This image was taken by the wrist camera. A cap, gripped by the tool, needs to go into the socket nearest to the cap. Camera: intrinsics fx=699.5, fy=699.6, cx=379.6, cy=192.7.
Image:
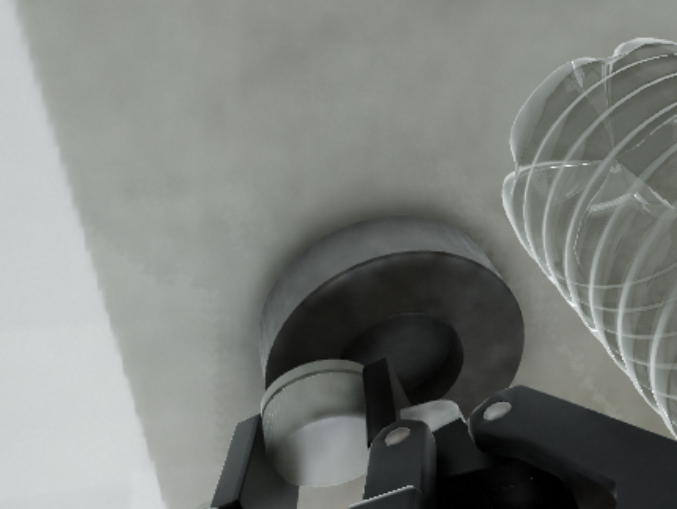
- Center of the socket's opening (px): x=400, y=367
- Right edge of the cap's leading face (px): x=380, y=382
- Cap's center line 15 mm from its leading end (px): x=331, y=453
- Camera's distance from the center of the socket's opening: 18.9 cm
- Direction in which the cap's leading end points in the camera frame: [-0.21, -0.58, 0.79]
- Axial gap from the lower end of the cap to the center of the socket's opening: 6 mm
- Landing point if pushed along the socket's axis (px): x=318, y=385
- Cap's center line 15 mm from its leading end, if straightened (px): x=333, y=445
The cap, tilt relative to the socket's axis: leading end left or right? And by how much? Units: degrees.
Right, 4 degrees
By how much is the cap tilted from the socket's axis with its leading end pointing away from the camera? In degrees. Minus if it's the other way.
-9
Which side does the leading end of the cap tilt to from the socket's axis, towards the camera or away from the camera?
Towards
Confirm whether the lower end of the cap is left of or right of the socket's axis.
Left
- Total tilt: 9 degrees
